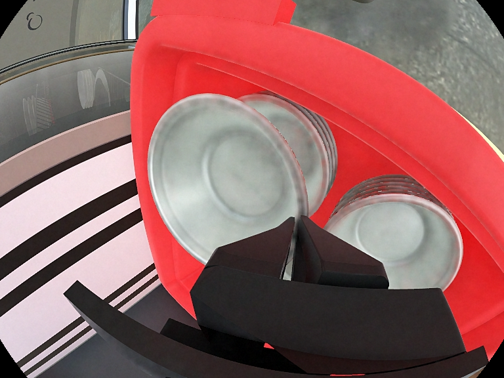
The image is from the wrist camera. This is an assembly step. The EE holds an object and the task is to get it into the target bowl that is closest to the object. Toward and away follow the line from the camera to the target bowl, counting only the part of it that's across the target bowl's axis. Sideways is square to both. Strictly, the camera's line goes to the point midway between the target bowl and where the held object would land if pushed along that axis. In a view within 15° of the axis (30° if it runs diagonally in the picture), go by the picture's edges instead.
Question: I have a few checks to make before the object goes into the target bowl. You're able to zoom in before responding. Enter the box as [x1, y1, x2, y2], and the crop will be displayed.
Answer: [130, 70, 360, 300]
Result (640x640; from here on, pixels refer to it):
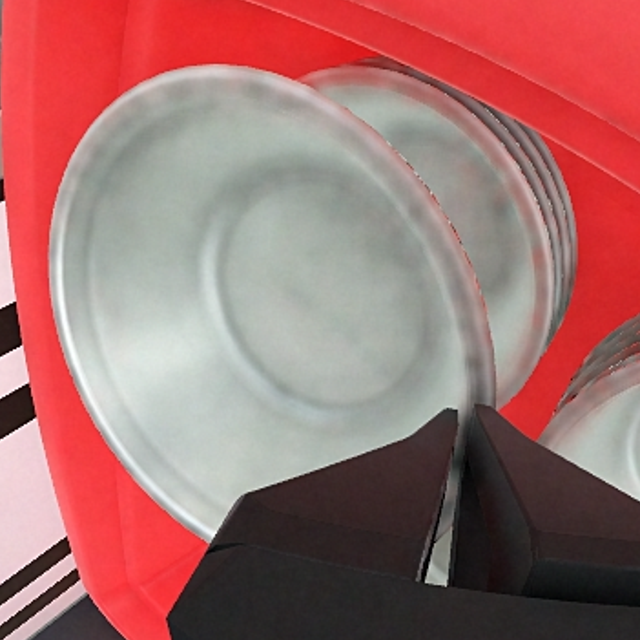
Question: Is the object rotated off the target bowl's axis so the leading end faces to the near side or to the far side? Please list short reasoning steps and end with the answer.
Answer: If it were straight, the object would be seen about 45° from end-on
It's seen about 36° from end-on
Its back end leans 45 - 36 = 9° to the near side, so its leading end points to the far side
Answer: far side
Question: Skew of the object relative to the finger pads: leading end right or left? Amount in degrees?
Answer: 14 degrees right
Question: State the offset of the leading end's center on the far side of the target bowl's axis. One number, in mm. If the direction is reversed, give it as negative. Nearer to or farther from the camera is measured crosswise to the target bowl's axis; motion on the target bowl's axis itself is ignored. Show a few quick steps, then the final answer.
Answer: Leading end at (316, 297), target bowl at (359, 269)
Gap along the axis ≈ 27.6 mm
Pushed straight in, it lands at (361, 269)
Its miss has a component of 2.1 px to the near side
Scale that way ≈ 2.05 px/mm
Offset = 2.1 / 2.05 = 1.0 mm
Answer: -1.0
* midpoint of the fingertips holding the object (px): (460, 429)
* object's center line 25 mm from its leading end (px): (274, 322)
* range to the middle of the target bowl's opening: 21.1 cm
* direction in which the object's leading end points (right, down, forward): [0.47, -0.35, 0.81]
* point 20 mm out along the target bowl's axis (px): (327, 289)
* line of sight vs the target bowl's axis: 40 degrees
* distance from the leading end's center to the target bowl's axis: 1.1 mm
